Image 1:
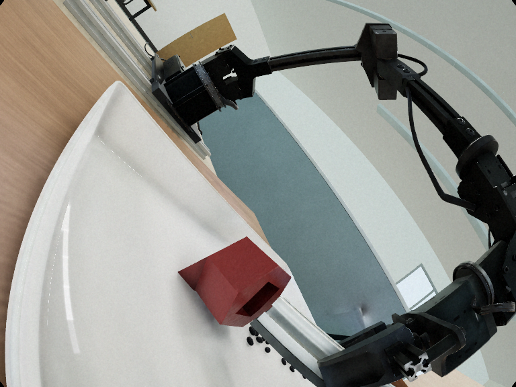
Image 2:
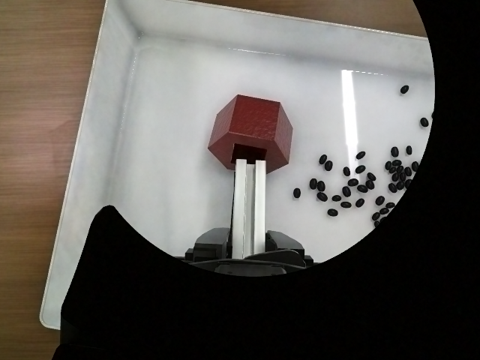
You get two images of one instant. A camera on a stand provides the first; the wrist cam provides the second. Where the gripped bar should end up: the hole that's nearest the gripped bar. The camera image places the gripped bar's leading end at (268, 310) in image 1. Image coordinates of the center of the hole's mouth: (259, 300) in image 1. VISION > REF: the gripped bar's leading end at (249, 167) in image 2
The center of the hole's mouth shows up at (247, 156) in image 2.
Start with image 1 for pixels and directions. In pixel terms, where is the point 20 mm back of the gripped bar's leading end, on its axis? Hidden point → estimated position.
(290, 331)
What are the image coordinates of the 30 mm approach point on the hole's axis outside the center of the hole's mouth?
(291, 333)
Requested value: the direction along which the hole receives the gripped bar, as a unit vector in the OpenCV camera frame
[-0.62, -0.43, 0.65]
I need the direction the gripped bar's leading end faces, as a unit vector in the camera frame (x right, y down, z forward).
[-0.67, -0.51, 0.54]
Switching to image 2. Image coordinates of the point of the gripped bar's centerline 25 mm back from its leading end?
(248, 200)
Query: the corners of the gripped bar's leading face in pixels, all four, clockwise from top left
(234, 157), (266, 159), (262, 176), (234, 174)
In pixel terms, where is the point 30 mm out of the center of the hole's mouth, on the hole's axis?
(240, 194)
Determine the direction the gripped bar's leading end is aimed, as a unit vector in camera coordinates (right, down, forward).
[0.04, -0.90, 0.42]
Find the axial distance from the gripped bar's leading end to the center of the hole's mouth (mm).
8.2
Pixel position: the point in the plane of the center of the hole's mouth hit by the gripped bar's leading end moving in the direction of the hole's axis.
(251, 157)
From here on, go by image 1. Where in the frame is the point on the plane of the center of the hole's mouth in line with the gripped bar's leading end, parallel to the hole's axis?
(260, 301)
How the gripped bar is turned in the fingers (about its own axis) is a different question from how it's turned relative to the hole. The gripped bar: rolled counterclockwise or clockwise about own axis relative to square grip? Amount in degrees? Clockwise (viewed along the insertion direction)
2 degrees clockwise
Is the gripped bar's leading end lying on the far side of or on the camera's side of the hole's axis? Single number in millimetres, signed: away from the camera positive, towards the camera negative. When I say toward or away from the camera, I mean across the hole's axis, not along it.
2.4
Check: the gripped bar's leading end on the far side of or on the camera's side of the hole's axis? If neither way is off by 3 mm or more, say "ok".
ok
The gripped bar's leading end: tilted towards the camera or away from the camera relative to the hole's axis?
towards
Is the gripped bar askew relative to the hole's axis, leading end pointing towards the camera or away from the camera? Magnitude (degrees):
8 degrees towards
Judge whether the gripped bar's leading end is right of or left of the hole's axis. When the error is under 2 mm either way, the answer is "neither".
neither
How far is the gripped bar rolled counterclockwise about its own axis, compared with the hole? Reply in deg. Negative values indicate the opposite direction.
1
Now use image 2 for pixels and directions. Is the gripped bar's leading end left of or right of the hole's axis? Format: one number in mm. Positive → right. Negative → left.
2.4
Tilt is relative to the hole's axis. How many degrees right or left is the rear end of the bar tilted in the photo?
8° right.
